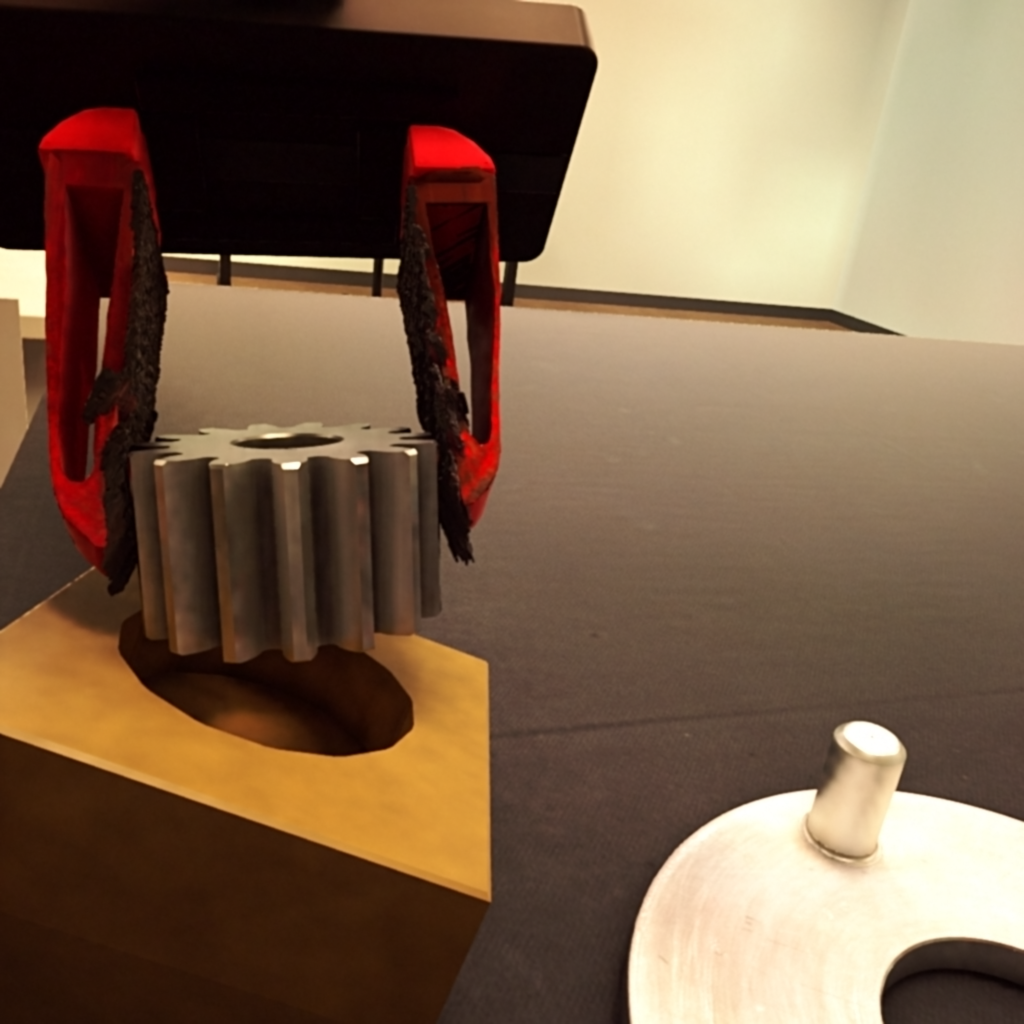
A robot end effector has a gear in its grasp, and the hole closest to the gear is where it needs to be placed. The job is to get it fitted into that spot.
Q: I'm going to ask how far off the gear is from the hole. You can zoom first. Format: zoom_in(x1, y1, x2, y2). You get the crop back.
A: zoom_in(0, 360, 520, 880)
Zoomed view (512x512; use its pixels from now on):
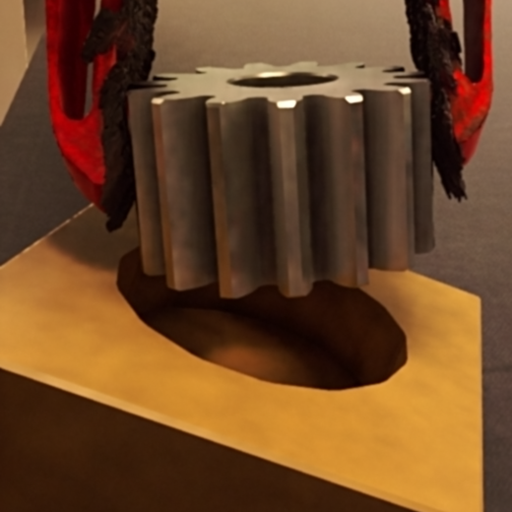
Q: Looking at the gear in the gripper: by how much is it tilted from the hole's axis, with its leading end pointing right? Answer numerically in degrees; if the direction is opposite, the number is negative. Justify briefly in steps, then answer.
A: Leading end at (292, 247)
20 mm back along its center line: (285, 115)
If it were straight, that would be at (338, 125)
The difference has a component of 53.8 px left
At about 7.05 px/mm, that's 53.8 / 7.05 = 7.6 mm
Its back end leans asin(7.6 / 20) = 22° that way, so its leading end points right
Final answer: 22
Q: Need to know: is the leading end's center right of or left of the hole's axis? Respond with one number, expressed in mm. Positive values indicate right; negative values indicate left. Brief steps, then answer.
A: Leading end at (292, 247), hole at (269, 305)
Gap along the axis ≈ 8.8 mm
Pushed straight in, it lands at (272, 299)
Its miss has a component of 1.1 px right
Scale that way ≈ 6.79 px/mm
Offset = 1.1 / 6.79 = 0.2 mm
Final answer: 0.2
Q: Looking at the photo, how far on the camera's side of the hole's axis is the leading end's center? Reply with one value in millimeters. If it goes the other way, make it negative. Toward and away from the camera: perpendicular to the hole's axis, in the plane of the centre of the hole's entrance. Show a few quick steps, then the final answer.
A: Leading end at (292, 247), hole at (269, 305)
Gap along the axis ≈ 8.8 mm
Pushed straight in, it lands at (272, 299)
Its miss has a component of 6.1 px away from the camera
Scale that way ≈ 2.84 px/mm
Offset = 6.1 / 2.84 = 2.1 mm
Final answer: -2.1
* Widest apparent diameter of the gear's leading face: 292 px
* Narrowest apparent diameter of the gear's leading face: 88 px
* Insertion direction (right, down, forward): [-0.38, 0.91, 0.19]
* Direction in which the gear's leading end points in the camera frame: [0.01, 0.98, 0.21]
